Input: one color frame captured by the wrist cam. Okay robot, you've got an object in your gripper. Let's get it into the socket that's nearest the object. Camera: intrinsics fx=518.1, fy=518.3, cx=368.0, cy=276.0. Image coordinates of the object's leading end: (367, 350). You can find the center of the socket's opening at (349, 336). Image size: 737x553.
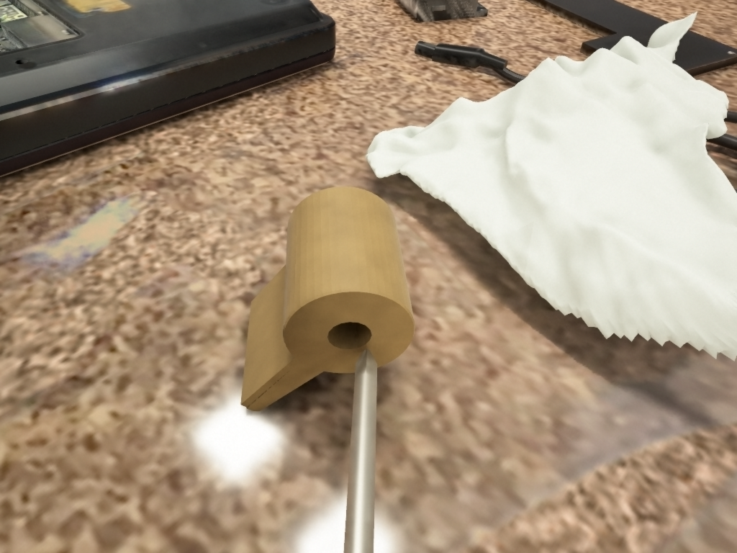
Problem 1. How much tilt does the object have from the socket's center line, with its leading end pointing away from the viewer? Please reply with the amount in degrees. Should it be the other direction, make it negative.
9
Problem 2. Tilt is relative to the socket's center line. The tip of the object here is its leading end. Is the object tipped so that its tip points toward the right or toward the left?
Its tip points toward the right.
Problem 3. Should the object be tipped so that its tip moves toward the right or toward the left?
Its tip should move toward the left.
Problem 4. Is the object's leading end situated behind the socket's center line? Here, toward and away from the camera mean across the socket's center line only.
Yes
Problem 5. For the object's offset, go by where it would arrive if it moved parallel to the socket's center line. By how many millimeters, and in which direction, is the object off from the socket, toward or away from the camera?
4 mm away from the camera
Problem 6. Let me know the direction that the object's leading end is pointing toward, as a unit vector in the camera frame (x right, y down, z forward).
[0.02, -0.60, 0.80]
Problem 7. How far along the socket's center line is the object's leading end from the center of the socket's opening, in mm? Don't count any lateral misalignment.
1 mm
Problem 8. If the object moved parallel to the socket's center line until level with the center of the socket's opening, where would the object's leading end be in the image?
(366, 345)
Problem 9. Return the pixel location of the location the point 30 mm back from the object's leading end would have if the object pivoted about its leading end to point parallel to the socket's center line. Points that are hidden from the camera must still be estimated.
(378, 471)
